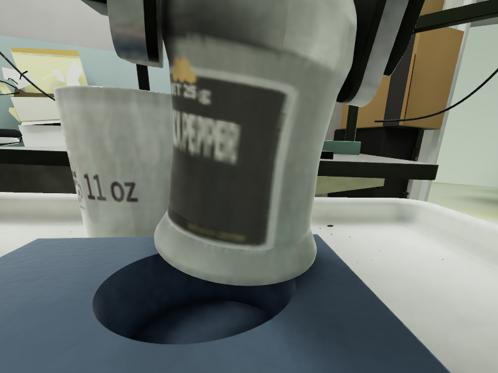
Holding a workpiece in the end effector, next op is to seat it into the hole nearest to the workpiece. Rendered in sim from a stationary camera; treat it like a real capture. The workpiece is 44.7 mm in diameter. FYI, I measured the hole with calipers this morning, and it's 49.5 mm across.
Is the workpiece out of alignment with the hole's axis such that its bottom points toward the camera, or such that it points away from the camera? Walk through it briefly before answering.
If it were straight, the workpiece would be seen about 70° from end-on
It's seen about 63° from end-on
Its rear end leans 70 - 63 = 7° toward the camera, so its bottom points away from the camera
Final answer: Away

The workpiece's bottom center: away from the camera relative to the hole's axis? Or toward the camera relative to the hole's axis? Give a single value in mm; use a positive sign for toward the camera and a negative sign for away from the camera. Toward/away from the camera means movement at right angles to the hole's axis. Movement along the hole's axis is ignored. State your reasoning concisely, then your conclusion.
Bottom at (239, 241), hole at (203, 279)
Gap along the axis ≈ 7.9 mm
Pushed straight in, it lands at (239, 265)
Its miss has a component of 11.2 px away from the camera
Scale that way ≈ 1.57 px/mm
Offset = 11.2 / 1.57 = 7.1 mm
Final answer: -7.1

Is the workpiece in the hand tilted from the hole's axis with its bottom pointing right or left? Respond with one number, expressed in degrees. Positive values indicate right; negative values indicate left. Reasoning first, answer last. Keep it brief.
Bottom at (239, 241)
50 mm back along its center line: (262, 27)
If it were straight, that would be at (236, 31)
The difference has a component of 22.4 px right
At about 4.68 px/mm, that's 22.4 / 4.68 = 4.8 mm
Its rear end leans asin(4.8 / 50) = 6° that way, so its bottom points left
Final answer: -6

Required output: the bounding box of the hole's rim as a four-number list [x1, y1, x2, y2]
[92, 245, 295, 344]

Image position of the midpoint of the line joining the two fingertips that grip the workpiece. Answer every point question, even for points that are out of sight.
(255, 89)

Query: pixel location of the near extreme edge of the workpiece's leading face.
(245, 288)

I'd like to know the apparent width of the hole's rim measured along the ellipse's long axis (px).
203 px

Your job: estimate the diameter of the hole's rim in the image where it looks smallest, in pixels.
95 px

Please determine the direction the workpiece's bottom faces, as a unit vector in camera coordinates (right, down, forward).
[-0.16, 0.88, 0.44]

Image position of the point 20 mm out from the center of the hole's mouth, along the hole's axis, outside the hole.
(198, 205)
